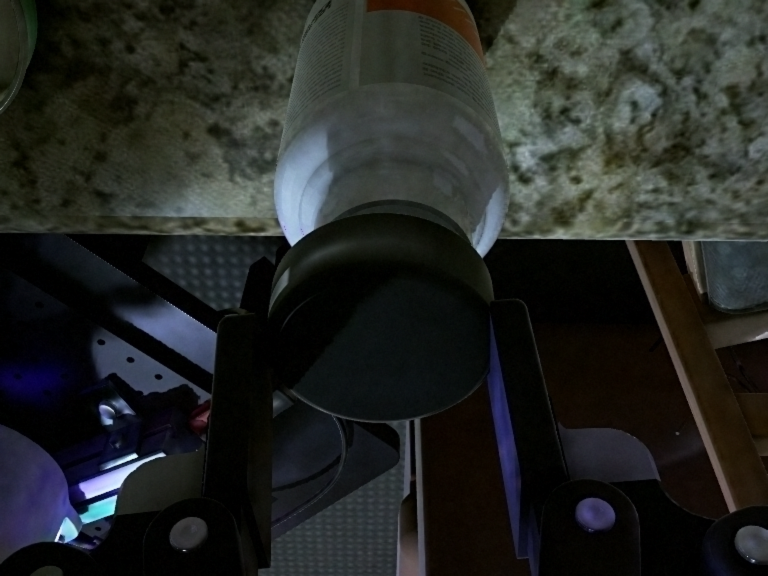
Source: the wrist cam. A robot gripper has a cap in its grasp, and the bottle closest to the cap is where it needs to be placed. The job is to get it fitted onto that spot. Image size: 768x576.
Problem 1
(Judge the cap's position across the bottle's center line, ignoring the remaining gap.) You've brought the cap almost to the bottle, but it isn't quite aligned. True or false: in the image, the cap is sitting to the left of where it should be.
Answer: True
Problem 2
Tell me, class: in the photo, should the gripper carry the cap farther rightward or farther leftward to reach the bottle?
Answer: It should carry it farther rightward.
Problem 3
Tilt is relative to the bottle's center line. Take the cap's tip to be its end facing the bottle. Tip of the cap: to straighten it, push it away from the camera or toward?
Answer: Away
